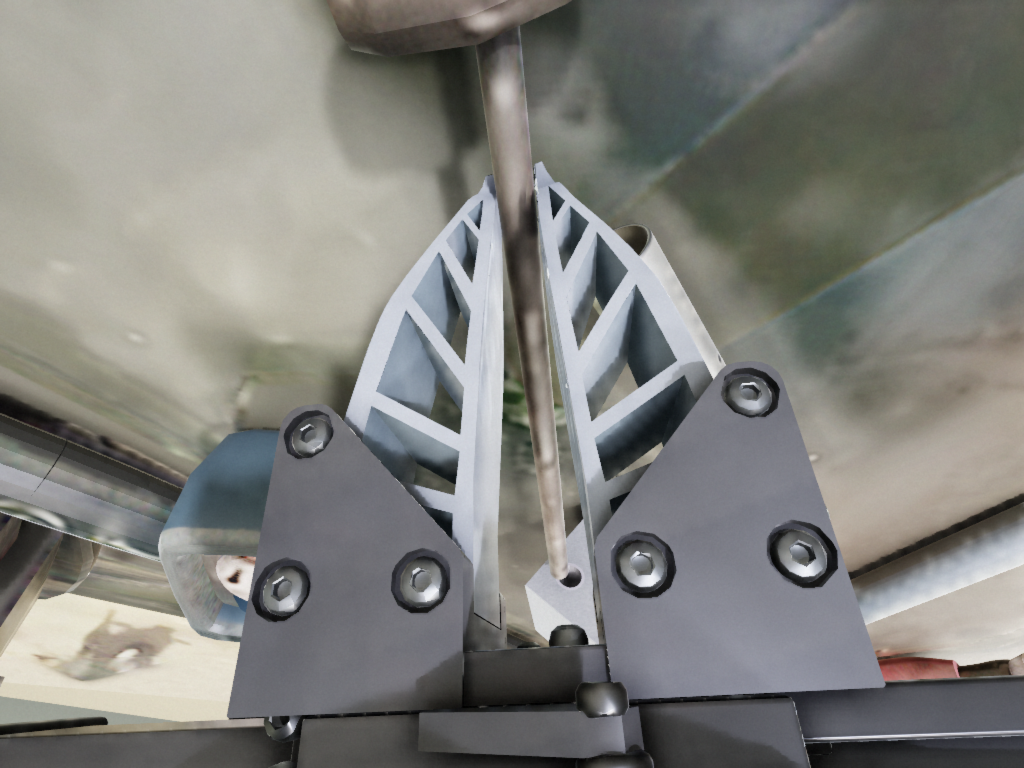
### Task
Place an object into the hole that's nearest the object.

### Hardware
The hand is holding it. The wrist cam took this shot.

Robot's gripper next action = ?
Move the object 4 mm right and 2 mm away from the camera. Then push it straight in.
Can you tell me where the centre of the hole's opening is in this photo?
(569, 576)
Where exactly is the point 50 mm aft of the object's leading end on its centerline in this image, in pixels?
(549, 499)
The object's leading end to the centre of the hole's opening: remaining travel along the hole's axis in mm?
9 mm
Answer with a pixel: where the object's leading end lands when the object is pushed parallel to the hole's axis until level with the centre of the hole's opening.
(560, 581)
